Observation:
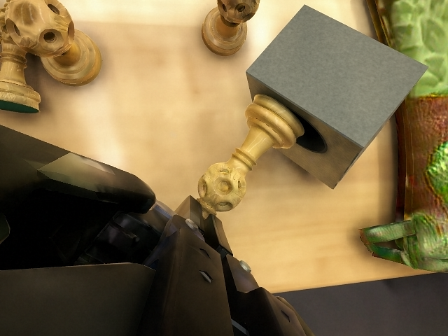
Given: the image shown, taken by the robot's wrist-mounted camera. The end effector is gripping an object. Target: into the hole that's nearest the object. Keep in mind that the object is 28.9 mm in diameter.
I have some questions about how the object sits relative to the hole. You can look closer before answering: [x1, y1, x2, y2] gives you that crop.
[170, 50, 410, 290]
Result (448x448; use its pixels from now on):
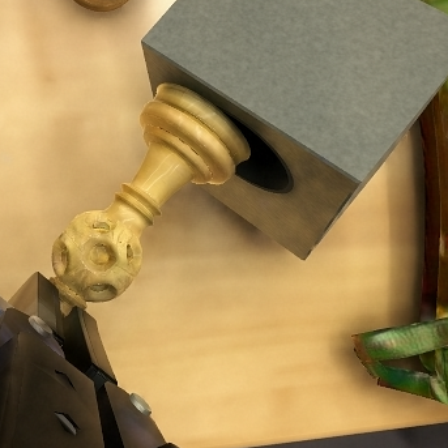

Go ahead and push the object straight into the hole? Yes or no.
No. Move the object 10.0 mm to the right and 1.9 mm further from the camera. Then guide it straight in.
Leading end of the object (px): [202, 123]
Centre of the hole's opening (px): [233, 147]
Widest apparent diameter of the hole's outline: 130 px
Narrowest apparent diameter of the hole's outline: 44 px
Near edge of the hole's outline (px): [251, 130]
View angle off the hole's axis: 71.0 degrees

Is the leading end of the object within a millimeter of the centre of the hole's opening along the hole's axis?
Yes
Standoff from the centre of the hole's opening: 0.9 mm
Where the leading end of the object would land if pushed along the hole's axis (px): [204, 120]
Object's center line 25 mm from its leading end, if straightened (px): [138, 198]
